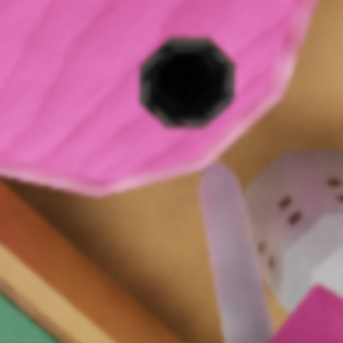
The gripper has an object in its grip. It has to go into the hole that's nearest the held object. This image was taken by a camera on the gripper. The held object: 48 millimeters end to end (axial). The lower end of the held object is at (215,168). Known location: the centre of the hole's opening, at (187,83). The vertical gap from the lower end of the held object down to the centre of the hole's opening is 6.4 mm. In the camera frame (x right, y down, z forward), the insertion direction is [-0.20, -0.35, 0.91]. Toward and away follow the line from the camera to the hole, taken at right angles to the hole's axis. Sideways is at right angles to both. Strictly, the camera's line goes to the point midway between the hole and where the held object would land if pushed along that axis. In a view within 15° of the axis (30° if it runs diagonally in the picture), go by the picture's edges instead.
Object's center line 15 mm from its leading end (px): (230,245)
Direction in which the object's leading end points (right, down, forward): [-0.11, -0.44, 0.89]
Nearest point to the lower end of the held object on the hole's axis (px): (198,103)
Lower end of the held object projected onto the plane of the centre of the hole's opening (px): (204,145)

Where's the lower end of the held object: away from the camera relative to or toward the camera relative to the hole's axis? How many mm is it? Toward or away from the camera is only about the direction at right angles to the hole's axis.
7.1 mm away

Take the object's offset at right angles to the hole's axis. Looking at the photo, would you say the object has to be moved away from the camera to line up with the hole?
No

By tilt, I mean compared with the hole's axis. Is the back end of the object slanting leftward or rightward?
It slants leftward.

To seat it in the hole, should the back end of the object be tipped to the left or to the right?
right

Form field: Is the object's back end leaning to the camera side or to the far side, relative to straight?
The back end leans 3° to the far side.

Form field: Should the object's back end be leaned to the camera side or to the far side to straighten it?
The back end should be leaned 3° to the camera side.
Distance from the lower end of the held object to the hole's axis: 7.2 mm
